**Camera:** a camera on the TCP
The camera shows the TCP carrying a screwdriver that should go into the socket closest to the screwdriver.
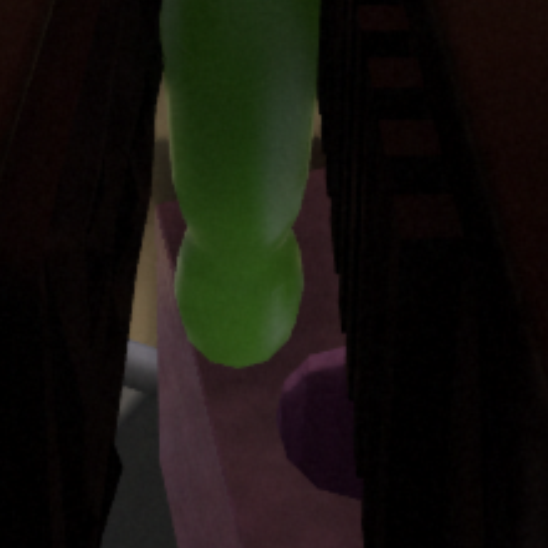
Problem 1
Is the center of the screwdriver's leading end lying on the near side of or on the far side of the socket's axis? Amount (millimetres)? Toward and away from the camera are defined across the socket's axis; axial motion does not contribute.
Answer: 1 mm to the far side

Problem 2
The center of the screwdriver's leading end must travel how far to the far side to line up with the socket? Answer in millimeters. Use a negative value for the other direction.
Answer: -1

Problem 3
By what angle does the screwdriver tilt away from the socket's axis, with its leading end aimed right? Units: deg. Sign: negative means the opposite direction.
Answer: 0.9

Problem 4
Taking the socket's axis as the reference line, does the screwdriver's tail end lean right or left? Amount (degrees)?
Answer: 0.9° left

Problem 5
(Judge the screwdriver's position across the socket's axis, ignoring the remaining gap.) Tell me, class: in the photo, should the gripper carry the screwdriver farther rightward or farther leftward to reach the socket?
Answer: It should carry it farther rightward.

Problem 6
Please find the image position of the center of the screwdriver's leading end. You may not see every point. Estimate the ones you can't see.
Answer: x=238, y=319

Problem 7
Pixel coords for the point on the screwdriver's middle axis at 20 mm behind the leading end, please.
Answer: x=241, y=143

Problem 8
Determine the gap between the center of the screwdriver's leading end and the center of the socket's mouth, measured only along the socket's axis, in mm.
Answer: 10

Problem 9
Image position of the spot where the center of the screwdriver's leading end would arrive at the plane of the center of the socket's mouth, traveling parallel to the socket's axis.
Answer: x=235, y=393
